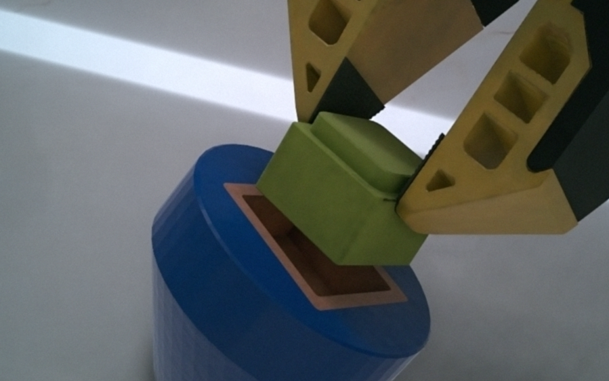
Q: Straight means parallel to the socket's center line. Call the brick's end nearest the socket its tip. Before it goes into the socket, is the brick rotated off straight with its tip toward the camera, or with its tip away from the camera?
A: It's rotated with its tip toward the camera.
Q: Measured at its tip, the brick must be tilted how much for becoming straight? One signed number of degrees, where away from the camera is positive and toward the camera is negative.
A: +4°
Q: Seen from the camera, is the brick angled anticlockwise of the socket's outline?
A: No
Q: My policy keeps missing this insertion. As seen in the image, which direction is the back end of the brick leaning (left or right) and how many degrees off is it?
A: Left, 8 degrees
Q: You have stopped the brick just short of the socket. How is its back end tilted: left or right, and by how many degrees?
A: Left, 8°
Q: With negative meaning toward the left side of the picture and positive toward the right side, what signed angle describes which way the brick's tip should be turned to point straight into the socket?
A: -8°
